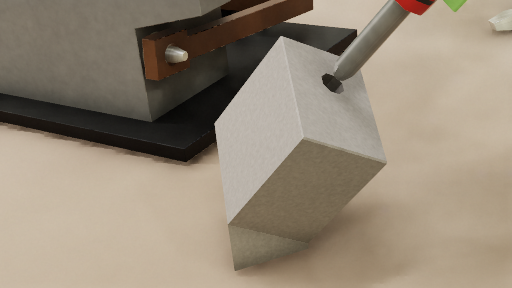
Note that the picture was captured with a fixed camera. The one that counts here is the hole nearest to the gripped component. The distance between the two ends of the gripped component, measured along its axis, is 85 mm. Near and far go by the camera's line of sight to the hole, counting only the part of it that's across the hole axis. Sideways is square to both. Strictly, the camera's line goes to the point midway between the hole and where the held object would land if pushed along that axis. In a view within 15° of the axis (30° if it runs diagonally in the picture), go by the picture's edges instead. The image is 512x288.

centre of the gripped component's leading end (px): (338,76)
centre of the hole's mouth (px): (332,83)
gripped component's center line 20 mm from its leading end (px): (370,39)
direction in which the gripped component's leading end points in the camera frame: [-0.49, 0.58, 0.65]
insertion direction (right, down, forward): [-0.50, 0.61, 0.62]
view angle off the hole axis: 58°
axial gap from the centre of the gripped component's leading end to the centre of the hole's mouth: 5 mm
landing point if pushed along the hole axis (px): (330,85)
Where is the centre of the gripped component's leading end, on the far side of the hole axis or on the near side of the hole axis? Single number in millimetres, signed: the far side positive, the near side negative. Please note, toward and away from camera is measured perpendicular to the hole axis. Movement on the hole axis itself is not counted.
-2
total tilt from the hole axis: 3°
